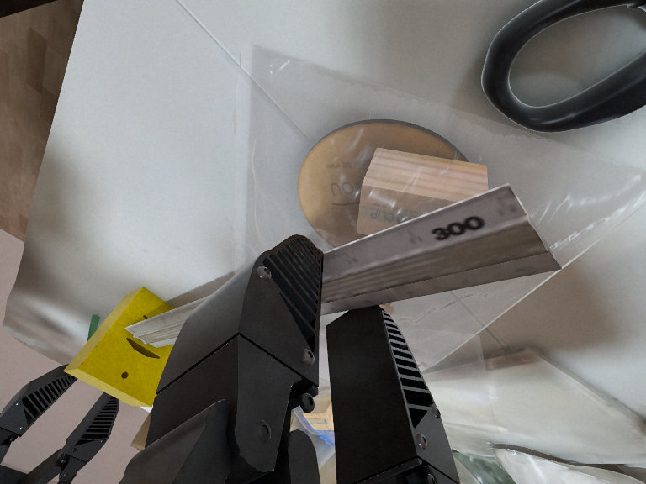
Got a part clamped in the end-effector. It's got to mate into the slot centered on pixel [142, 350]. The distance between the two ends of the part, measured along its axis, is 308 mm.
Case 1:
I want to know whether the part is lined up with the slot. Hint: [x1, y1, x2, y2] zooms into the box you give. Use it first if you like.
[90, 280, 210, 400]
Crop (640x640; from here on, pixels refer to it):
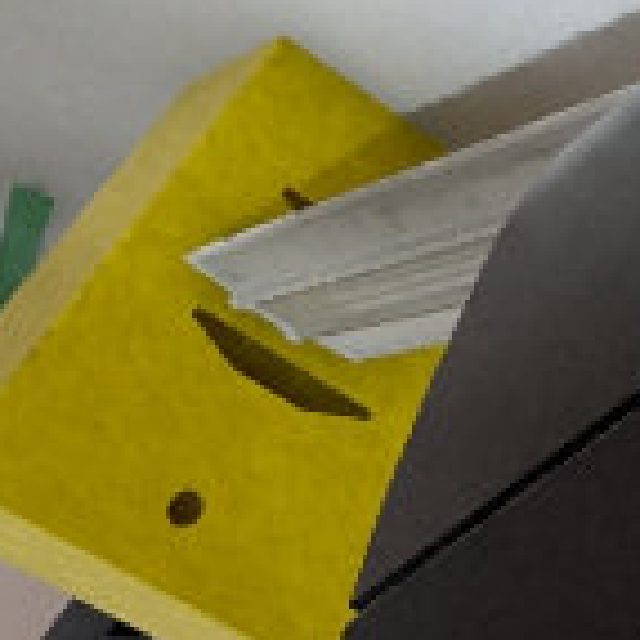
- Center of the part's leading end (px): [268, 314]
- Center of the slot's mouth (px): [278, 375]
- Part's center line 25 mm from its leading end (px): [320, 300]
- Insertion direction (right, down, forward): [-0.72, 0.28, 0.64]
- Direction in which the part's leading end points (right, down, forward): [-0.68, 0.28, 0.68]
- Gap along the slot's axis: 2.1 mm
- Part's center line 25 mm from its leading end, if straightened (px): [330, 298]
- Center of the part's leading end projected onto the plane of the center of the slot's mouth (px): [263, 315]
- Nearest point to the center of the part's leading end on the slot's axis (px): [283, 374]

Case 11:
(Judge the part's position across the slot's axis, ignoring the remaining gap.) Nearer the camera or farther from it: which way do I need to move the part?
Farther from it.

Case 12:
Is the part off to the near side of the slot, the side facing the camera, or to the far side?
near

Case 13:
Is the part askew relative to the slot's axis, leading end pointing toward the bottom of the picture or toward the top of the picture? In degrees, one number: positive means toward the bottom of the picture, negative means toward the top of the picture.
0

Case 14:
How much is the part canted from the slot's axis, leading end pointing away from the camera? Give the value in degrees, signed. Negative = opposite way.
3

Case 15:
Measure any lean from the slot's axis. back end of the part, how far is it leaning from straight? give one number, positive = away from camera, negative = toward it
-3°
